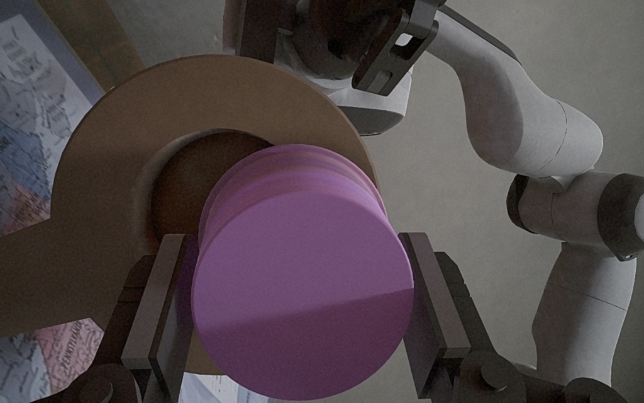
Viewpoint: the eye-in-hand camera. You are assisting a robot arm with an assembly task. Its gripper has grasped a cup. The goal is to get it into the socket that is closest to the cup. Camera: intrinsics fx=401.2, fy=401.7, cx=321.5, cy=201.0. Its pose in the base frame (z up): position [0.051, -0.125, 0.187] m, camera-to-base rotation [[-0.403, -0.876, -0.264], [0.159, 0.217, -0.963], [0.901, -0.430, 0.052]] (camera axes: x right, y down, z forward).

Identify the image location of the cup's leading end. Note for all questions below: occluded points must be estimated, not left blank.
(295,238)
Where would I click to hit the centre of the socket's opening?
(224,222)
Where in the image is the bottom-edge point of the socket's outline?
(226,312)
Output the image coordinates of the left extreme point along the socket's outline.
(126,224)
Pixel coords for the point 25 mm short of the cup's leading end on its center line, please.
(299,260)
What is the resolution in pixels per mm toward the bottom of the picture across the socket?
2.7
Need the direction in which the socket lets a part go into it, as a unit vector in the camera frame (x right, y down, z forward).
[-0.11, -0.12, 0.99]
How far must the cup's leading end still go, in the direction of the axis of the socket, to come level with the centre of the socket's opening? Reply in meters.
Unclear when looking along the axis: about 0.0030 to 0.0200 m. A side view would help.
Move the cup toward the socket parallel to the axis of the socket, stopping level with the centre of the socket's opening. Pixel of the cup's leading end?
(295,234)
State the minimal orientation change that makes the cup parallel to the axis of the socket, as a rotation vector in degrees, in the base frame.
[2, 0, -3]
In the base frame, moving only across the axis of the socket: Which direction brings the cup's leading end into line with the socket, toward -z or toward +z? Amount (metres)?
0.0216 m -z
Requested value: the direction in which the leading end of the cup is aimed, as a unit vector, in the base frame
[-0.06, -1.00, 0.03]
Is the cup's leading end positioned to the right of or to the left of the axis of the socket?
Right
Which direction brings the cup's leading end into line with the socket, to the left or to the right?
Left
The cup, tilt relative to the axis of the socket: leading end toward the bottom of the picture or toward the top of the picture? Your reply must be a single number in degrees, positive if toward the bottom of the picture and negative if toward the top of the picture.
-3
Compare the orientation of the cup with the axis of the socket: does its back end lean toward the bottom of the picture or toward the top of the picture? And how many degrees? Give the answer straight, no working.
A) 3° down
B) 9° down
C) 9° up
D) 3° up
A
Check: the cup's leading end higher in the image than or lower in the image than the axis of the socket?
Lower
